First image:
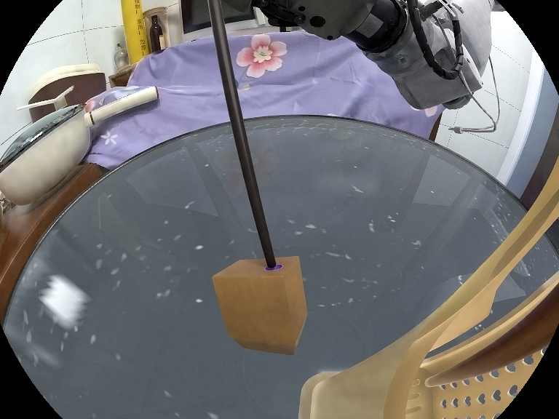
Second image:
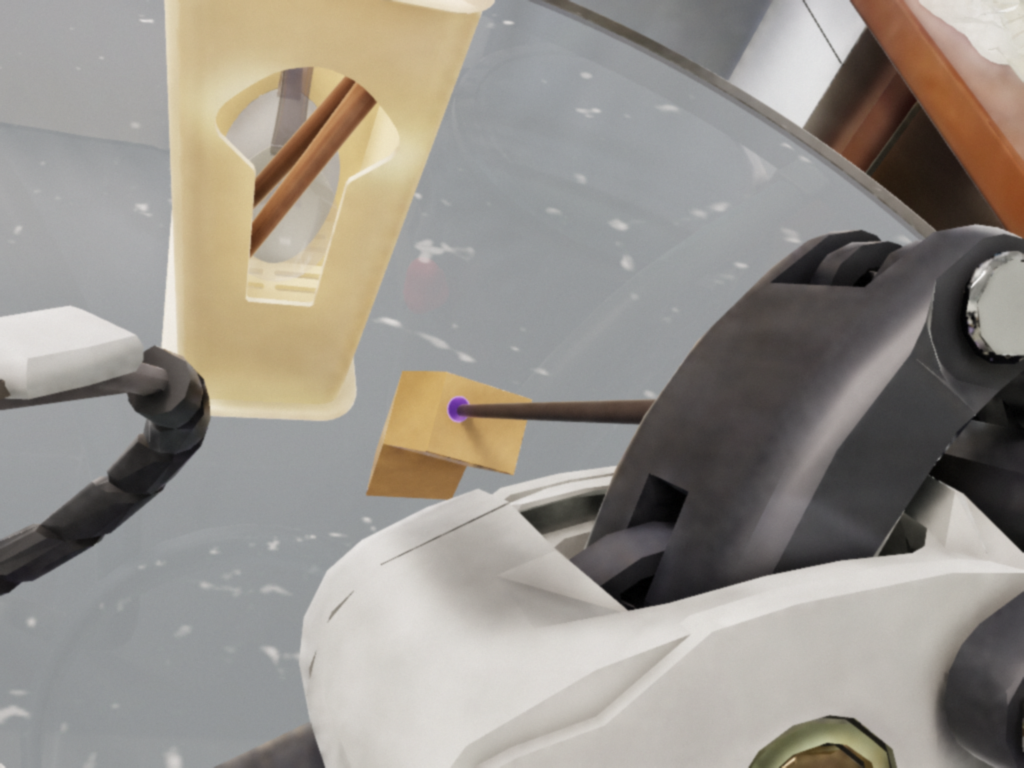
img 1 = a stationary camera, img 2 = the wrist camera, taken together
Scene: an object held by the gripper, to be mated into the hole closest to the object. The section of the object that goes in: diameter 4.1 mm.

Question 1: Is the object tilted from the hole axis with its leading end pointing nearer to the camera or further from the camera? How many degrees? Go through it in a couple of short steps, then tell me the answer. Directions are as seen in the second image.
If it were straight, the object would be seen about 28° from end-on
It's seen about 32° from end-on
Its rear end leans 32 - 28 = 4° further from the camera, so its leading end points nearer to the camera
=> Nearer, 4°
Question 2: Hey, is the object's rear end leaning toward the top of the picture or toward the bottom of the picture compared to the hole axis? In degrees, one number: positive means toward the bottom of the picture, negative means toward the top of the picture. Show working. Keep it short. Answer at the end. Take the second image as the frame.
Leading end at (460, 410)
50 mm back along its center line: (571, 411)
If it were straight, that would be at (559, 420)
The difference has a component of 9.9 px toward the top of the picture
At about 4.16 px/mm, that's 9.9 / 4.16 = 2.4 mm
Its rear end leans asin(2.4 / 50) = 3° that way, so its leading end points toward the bottom of the picture
=> -3
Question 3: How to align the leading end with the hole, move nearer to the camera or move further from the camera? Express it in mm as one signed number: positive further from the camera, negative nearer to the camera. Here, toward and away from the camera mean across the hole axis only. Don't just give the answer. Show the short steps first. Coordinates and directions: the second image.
The second image: leading end at (460, 410), hole at (458, 409)
The first image: leading end at (272, 266), hole at (273, 267)
Let g be the gap along the axis, d the offset away from the second image's camera, and s the offset downward in the second image
s ≈ 0.4 mm
In the second image it looks 0.6 mm out along the axis: 0.48 g + 0.88 d = 0.6
In the first image it looks 0.3 mm out along the axis: 0.96 g + 0.07 d + 0.29 s = 0.3
Solving: g = 0.1 mm, d = 0.6 mm
=> -0.6
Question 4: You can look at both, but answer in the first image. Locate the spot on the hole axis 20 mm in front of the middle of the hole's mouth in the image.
(264, 216)
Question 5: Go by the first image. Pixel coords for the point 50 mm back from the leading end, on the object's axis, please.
(241, 140)
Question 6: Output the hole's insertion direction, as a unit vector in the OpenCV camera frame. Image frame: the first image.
[0.17, 0.99, 0.03]
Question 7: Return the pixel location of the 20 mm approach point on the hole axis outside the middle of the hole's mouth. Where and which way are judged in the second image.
(494, 412)
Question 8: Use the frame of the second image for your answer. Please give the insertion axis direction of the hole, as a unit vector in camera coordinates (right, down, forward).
[-0.52, -0.02, 0.85]
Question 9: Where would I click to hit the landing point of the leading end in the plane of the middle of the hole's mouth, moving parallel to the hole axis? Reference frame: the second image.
(460, 410)
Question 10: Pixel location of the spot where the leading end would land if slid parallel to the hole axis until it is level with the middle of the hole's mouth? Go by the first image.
(272, 267)
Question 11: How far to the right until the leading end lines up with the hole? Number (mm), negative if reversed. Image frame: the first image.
+0.5
